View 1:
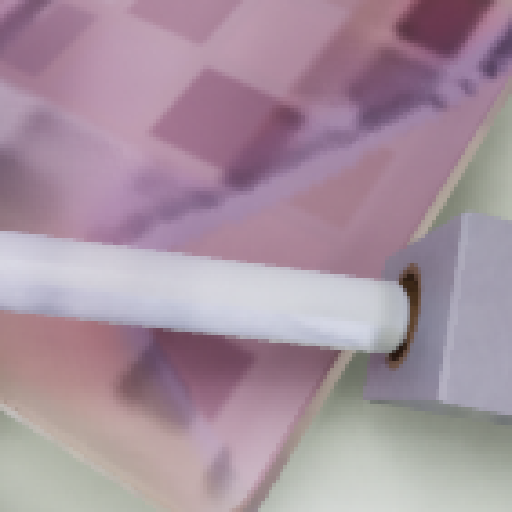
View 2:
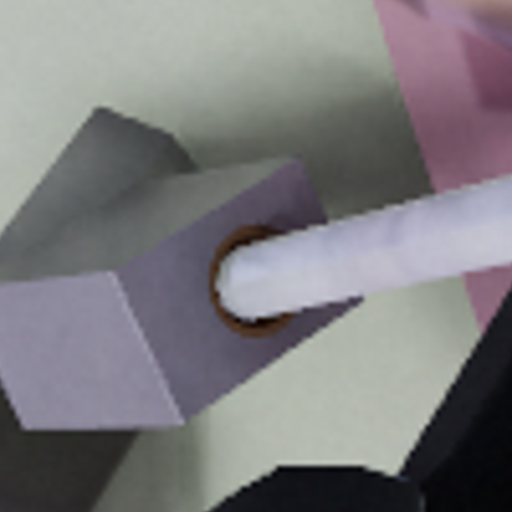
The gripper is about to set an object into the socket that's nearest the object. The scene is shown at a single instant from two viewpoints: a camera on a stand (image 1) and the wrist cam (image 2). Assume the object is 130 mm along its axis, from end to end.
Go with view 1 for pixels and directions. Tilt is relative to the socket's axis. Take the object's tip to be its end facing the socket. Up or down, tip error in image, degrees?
Up 4°

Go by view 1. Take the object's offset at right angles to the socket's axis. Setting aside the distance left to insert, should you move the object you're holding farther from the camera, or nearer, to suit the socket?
Farther

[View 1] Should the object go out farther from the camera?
Yes

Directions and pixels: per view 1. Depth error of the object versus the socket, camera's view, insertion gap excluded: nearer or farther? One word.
nearer
